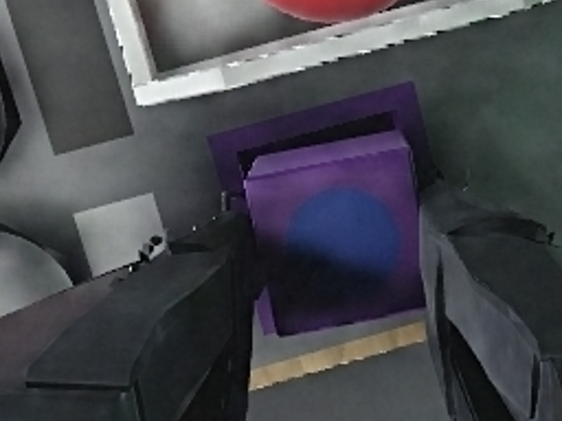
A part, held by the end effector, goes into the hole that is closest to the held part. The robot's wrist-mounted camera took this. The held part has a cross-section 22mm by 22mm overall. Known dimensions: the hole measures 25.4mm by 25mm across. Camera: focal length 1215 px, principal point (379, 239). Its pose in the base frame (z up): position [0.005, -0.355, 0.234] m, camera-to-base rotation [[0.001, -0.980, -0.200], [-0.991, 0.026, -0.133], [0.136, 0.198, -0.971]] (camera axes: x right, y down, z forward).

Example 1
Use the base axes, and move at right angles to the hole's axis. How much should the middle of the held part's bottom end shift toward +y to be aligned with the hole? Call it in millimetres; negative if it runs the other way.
0
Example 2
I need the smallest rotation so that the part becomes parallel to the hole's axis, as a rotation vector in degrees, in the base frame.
[6, 0, 0]
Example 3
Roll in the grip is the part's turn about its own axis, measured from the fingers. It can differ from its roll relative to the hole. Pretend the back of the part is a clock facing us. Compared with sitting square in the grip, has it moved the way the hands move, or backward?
It has moved backward, 8°.
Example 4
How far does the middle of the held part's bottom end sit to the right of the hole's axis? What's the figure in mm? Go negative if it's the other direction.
0
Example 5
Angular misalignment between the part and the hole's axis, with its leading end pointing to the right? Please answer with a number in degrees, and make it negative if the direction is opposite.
+6
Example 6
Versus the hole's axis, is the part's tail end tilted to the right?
No
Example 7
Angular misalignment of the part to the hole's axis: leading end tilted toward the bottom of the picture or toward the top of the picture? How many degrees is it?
0°
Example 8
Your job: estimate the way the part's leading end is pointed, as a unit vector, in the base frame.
[-0.01, -0.10, -0.99]
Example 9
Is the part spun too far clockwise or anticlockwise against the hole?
clockwise
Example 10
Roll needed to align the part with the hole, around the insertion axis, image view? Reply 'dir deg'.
ccw 3
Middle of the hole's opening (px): (337, 210)
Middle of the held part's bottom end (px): (342, 214)
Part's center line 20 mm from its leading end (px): (342, 241)
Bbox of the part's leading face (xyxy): [254, 128, 427, 299]
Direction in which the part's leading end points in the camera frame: [-0.04, -0.19, 0.98]
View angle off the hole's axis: 12°
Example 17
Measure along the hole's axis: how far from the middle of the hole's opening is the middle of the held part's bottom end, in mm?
Hard to tell from nearly end-on: about 0 to 15 mm. A side view would help.
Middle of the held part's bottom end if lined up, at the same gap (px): (340, 215)
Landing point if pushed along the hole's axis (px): (338, 209)
